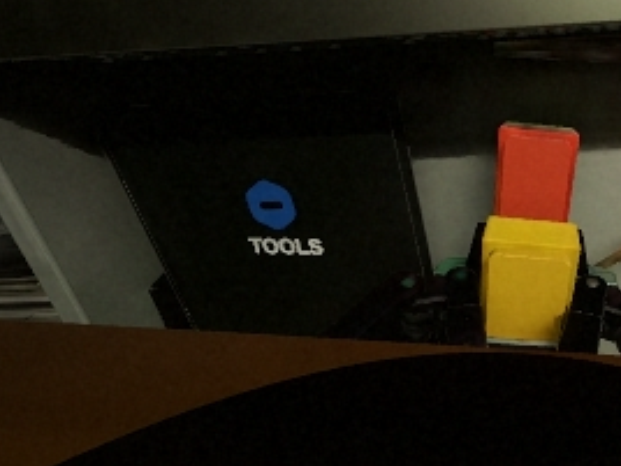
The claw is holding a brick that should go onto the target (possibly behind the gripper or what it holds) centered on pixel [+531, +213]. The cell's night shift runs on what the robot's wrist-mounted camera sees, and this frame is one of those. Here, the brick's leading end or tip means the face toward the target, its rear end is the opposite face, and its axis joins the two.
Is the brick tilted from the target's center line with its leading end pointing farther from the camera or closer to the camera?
closer

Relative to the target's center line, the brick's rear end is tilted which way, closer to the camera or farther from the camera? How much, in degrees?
farther, 8°

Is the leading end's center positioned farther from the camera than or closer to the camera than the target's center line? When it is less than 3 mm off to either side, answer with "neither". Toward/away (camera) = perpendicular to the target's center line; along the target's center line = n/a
farther

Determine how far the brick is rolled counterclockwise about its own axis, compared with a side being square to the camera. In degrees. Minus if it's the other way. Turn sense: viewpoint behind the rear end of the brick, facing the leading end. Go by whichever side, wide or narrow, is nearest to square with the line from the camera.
-1

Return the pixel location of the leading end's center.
[525, 293]

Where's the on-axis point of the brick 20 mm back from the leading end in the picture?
[523, 323]

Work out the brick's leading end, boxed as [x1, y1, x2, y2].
[483, 215, 577, 356]

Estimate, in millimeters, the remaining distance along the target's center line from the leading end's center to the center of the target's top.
Hard to tell from nearly end-on: probably 17 to 36 mm. A look from the side would help.

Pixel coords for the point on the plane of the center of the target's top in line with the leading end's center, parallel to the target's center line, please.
[527, 274]

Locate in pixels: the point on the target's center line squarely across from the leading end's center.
[530, 227]

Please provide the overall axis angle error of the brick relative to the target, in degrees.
8°
